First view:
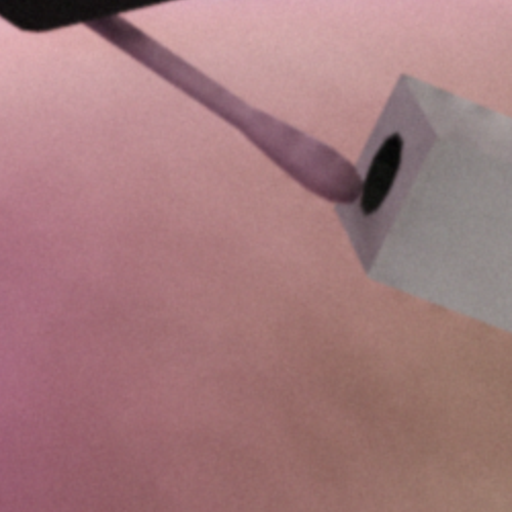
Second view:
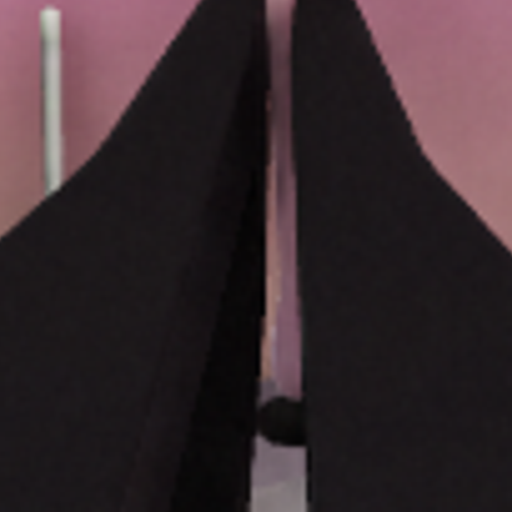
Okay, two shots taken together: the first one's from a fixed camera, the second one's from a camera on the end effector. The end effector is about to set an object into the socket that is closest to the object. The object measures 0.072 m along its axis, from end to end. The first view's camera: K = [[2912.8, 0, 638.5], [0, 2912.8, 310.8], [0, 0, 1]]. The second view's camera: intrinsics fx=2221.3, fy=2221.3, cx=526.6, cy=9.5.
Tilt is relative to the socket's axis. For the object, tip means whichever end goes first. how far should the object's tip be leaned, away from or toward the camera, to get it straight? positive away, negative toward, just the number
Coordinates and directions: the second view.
-15°
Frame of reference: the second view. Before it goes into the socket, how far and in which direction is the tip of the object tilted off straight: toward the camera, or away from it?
15° away from the camera
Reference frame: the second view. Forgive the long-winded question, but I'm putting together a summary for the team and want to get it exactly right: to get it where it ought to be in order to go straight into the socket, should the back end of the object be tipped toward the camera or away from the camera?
Away
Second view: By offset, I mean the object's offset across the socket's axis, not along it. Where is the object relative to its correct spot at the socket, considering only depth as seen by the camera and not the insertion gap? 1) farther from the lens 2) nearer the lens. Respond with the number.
1
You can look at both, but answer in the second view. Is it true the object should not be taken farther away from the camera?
Yes
